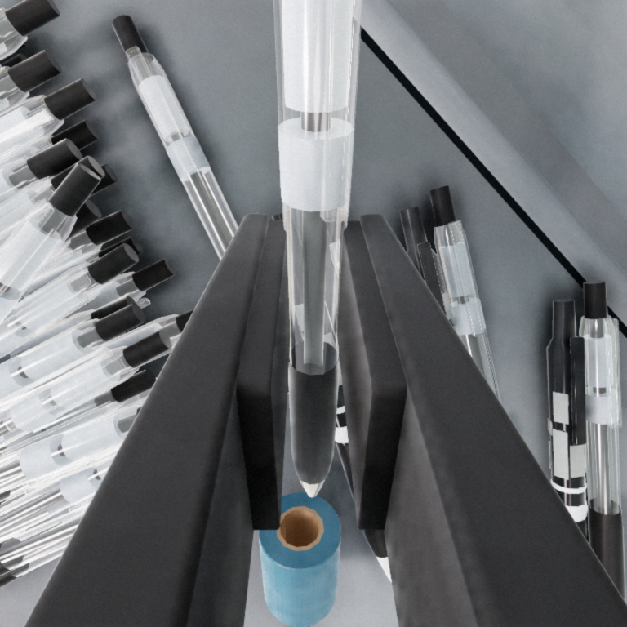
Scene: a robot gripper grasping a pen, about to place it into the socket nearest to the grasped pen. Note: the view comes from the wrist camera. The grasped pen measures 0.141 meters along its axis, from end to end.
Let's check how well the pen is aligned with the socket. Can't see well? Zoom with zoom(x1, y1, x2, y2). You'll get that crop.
zoom(190, 320, 430, 560)
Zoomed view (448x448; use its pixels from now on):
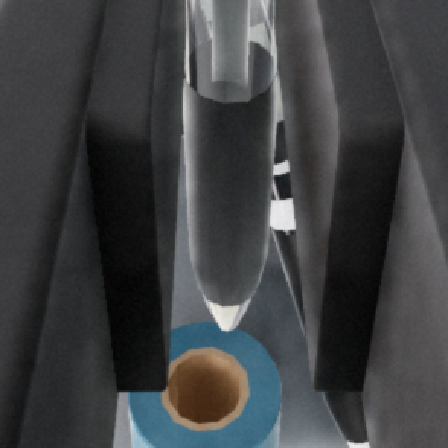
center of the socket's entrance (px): [204, 387]
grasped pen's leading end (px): [227, 325]
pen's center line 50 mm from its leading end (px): [229, 111]
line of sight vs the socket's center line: 33°
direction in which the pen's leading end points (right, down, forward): [-0.01, 0.77, 0.64]
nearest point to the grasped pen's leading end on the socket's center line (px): [204, 325]
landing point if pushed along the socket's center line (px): [227, 387]

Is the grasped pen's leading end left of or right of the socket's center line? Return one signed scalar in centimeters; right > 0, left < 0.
0.37

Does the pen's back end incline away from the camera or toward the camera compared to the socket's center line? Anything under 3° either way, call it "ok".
toward

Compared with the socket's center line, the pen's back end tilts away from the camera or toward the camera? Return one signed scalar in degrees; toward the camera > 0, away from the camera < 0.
10

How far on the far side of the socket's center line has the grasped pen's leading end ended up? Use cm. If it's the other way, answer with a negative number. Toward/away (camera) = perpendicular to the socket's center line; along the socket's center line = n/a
0.00
